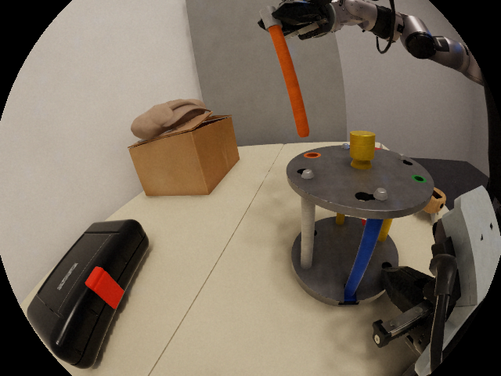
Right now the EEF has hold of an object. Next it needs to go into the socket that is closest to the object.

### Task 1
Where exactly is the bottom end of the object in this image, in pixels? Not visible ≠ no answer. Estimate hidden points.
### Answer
x=304, y=136

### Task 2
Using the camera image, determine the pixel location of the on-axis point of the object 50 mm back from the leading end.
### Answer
x=292, y=85

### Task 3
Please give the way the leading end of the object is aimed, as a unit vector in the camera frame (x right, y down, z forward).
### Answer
[0.26, 0.89, 0.38]

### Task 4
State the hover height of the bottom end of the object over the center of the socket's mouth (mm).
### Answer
20.9 mm

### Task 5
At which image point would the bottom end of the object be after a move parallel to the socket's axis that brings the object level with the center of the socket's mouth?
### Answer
x=305, y=156

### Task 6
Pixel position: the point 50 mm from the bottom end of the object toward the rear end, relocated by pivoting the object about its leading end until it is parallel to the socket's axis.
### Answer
x=298, y=84

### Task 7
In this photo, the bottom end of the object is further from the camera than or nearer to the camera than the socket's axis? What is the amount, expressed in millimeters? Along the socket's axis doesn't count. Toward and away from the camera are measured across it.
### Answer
Can't tell exactly from this view: probably between 10.0 mm nearer and 5.0 mm further. A closer look or another angle would help.

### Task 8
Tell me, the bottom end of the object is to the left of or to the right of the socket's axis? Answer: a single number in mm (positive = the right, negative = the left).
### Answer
-6.7

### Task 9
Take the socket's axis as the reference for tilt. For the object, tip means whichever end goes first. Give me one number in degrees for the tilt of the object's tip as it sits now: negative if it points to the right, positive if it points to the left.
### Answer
-6°

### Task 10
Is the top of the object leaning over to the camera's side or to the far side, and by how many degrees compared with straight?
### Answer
To the far side, 2 degrees.
